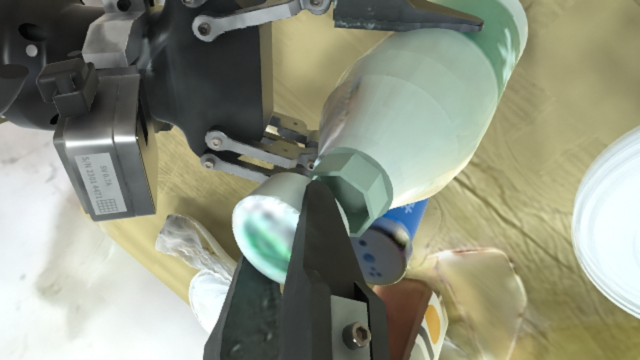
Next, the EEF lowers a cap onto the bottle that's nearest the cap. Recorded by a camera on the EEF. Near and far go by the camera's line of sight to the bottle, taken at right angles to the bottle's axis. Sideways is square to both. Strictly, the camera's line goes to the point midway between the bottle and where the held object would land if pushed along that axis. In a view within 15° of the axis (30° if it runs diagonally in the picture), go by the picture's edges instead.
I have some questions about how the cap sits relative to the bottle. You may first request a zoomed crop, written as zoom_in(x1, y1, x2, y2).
zoom_in(200, 100, 420, 320)
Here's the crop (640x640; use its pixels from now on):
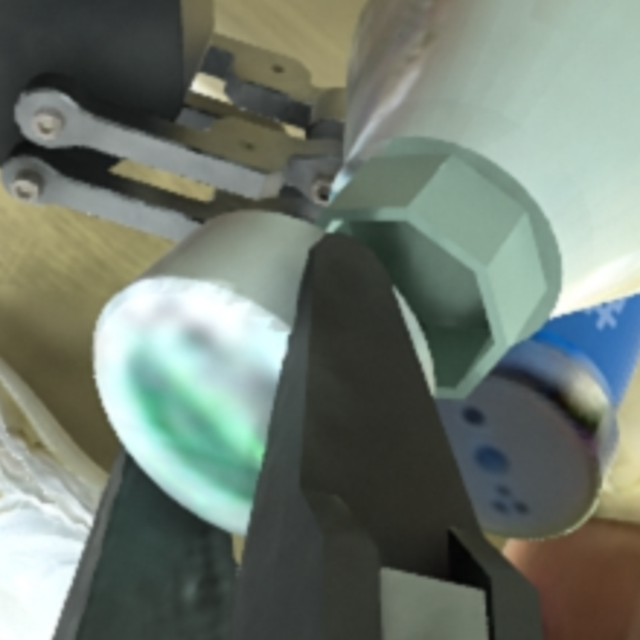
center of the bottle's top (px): (394, 306)
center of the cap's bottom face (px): (299, 339)
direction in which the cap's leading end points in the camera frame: [0.48, -0.48, 0.73]
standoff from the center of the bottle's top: 9.5 mm
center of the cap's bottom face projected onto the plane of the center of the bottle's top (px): (341, 287)
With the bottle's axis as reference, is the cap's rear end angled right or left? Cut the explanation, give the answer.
left
